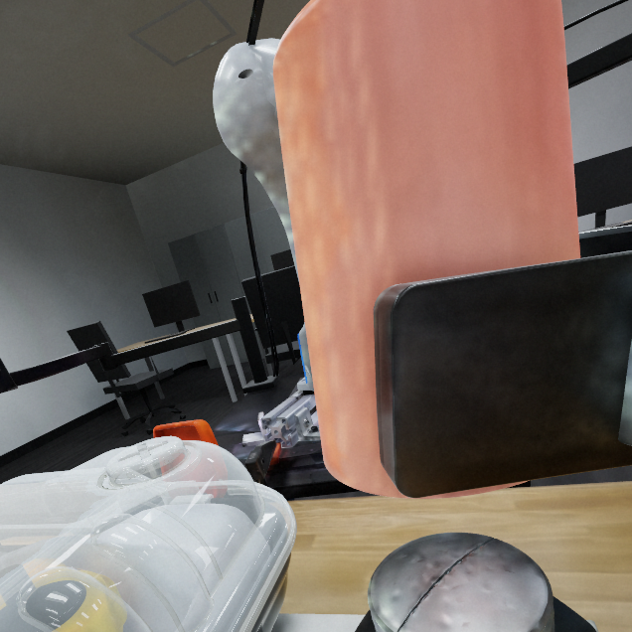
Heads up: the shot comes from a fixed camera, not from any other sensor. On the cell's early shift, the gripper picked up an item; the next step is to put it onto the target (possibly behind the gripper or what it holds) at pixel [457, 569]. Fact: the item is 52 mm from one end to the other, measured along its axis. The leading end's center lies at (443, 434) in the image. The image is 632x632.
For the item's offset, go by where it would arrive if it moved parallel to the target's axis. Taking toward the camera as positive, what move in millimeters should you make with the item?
5.4 mm

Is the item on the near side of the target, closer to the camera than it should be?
No

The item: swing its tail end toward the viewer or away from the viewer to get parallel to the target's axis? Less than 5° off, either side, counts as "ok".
ok

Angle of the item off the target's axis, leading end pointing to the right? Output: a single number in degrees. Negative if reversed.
0
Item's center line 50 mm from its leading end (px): (401, 41)
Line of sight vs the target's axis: 49°
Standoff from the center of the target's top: 23.9 mm
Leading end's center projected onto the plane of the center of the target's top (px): (456, 550)
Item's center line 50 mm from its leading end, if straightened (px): (400, 45)
